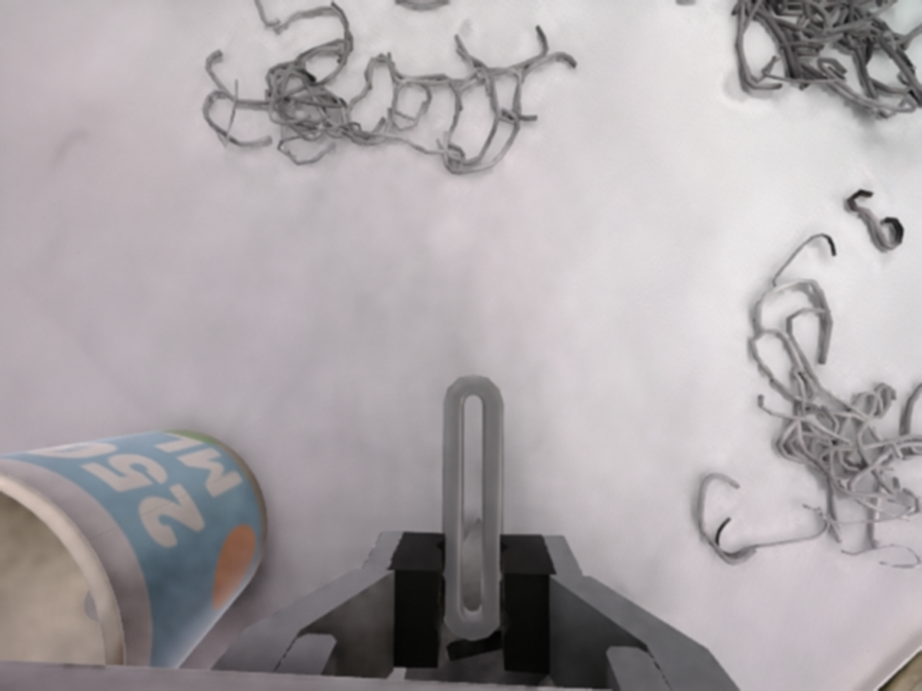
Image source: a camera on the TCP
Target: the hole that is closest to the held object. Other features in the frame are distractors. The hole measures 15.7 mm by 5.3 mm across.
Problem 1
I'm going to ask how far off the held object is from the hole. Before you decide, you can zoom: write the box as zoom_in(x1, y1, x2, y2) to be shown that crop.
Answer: zoom_in(260, 331, 620, 691)
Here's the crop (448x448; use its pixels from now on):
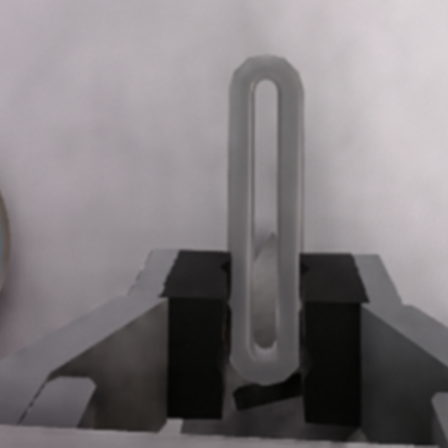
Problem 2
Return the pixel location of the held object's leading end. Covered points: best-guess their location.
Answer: [264, 381]
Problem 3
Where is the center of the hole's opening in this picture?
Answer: [271, 390]
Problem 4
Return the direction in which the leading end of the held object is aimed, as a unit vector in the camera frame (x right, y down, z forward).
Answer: [-0.01, 1.00, -0.05]
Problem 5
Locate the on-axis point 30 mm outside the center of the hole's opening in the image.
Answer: [228, 233]
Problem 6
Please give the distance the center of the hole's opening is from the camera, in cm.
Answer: 10.7 cm
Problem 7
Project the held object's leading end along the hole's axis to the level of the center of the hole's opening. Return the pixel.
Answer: [269, 398]
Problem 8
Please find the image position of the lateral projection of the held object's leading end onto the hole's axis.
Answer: [267, 373]
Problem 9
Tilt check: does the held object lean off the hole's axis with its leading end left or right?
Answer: Left
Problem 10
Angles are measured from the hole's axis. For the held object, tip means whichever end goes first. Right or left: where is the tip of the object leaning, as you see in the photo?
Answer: left
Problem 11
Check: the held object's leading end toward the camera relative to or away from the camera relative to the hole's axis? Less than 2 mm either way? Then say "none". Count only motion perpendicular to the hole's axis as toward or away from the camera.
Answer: none
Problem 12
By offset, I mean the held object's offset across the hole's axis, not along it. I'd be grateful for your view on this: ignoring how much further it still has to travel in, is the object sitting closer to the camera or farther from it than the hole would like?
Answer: closer
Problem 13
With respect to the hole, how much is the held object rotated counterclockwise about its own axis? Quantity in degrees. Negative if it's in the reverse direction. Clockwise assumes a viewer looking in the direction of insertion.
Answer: 1.1
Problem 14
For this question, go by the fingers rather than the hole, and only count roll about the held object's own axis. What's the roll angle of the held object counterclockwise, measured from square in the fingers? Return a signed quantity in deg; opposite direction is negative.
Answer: 0.7
